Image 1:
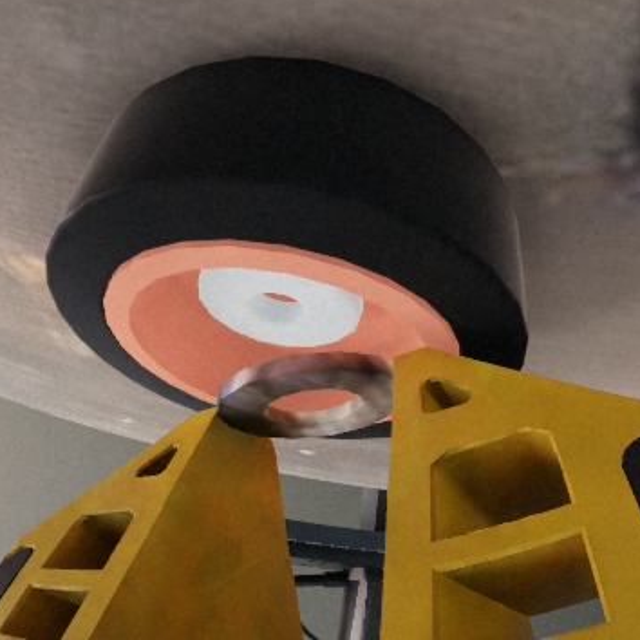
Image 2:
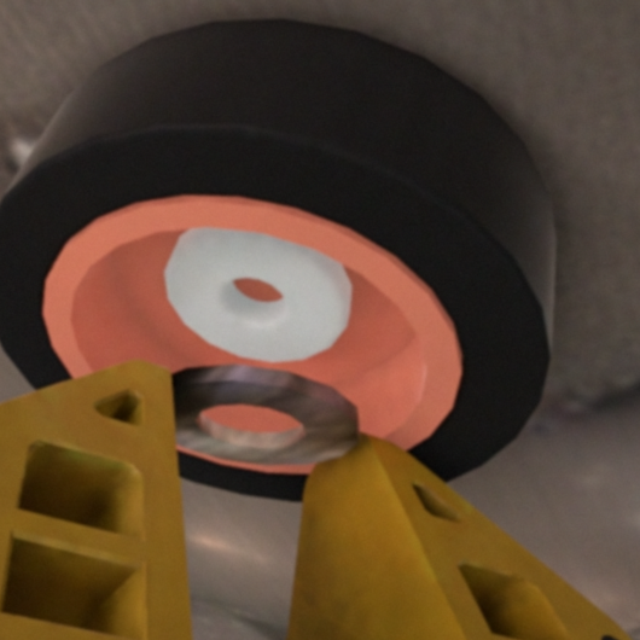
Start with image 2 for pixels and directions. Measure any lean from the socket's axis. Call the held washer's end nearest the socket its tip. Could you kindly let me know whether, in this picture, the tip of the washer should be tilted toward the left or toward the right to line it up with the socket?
The tip should be tilted toward the right.

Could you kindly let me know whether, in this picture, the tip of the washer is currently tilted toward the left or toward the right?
The tip is tilted toward the left.

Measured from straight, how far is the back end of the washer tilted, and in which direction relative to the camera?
10°, away from the camera

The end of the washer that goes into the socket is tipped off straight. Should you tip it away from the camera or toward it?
away

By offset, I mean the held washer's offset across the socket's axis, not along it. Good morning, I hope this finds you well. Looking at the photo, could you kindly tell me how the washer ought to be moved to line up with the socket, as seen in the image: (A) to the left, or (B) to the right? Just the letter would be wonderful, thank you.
A

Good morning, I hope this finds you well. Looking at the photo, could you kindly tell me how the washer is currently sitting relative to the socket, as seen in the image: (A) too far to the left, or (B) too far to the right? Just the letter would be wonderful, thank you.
B

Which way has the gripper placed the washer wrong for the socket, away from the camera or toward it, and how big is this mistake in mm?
Away from the camera, 4 mm.
